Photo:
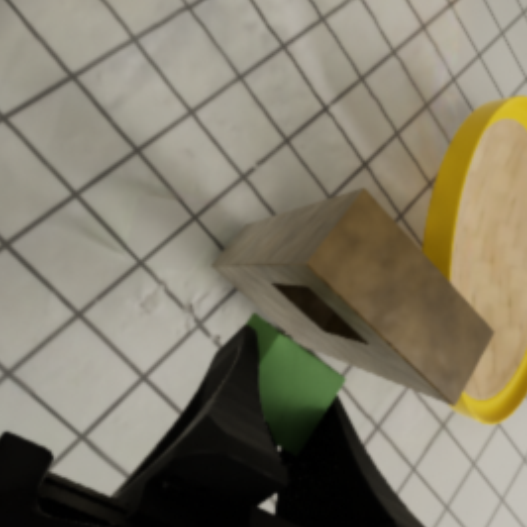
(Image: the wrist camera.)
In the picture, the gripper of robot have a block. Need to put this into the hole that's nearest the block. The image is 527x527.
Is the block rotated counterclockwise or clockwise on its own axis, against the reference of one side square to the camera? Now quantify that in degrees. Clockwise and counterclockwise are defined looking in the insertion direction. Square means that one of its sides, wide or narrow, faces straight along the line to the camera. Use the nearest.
clockwise, 27.0 degrees
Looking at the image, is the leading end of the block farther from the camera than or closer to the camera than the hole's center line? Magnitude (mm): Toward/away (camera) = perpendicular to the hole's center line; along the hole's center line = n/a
Hard to tell from this view: probably between 0.0 mm and 15.0 mm farther. I'd look again from closer, or from another side.
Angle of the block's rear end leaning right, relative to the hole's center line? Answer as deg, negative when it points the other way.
+1.8
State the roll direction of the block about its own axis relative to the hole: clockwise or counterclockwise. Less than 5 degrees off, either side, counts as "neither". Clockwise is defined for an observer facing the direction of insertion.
neither
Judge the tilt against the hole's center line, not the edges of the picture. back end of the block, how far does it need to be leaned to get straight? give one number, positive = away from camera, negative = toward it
-9.0°
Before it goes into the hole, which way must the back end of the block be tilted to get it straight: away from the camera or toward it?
The back end must be tilted 9.0° toward the camera.
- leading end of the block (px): (296, 343)
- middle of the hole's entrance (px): (316, 312)
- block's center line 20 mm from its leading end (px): (268, 386)
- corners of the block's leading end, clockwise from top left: (253, 311), (310, 351), (347, 379), (279, 332)
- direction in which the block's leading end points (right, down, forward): [0.57, -0.81, 0.16]
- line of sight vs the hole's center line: 77.1 degrees
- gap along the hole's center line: 14.0 mm
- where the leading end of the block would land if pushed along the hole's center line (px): (316, 315)
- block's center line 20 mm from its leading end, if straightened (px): (266, 385)
